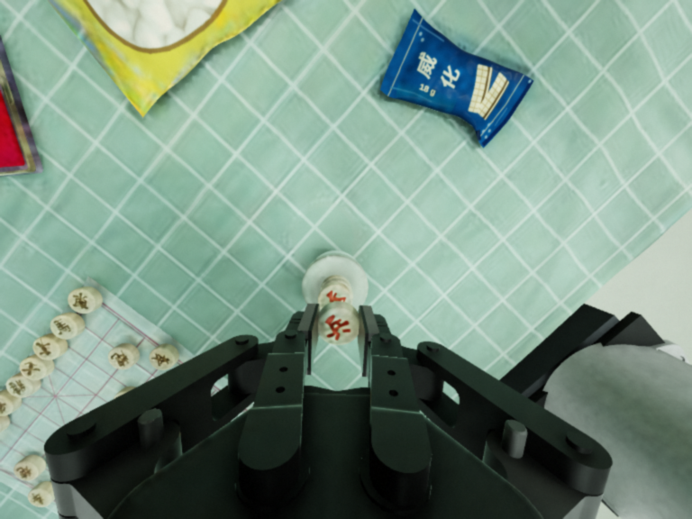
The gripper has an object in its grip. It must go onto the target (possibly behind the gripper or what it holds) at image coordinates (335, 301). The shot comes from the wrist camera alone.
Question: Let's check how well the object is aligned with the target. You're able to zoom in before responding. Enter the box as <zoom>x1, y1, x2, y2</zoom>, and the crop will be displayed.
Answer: <zoom>290, 250, 390, 350</zoom>
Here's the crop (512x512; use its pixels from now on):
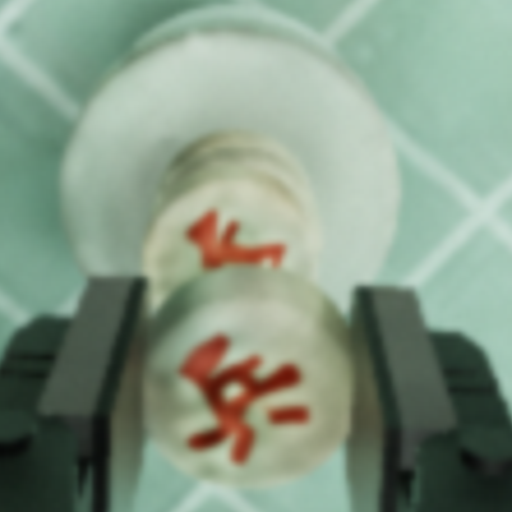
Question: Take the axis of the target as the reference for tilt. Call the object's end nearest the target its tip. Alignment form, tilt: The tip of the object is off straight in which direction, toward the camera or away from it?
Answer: The tip is off straight by 9.5° toward the camera.
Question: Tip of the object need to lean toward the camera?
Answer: No
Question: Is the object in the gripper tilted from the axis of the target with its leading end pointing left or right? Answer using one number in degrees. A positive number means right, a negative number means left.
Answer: 0.6
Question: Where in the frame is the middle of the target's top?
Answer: (229, 268)
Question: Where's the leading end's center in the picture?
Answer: (248, 352)
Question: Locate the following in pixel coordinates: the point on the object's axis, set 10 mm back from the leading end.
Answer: (247, 402)
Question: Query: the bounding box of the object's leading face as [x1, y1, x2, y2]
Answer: [142, 259, 354, 441]
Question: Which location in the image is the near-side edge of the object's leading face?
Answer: (250, 259)
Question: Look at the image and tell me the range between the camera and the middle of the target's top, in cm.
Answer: 19.1 cm
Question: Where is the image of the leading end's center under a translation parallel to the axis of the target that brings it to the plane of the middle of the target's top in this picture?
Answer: (248, 265)
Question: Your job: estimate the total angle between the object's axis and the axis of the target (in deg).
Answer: 9.5°
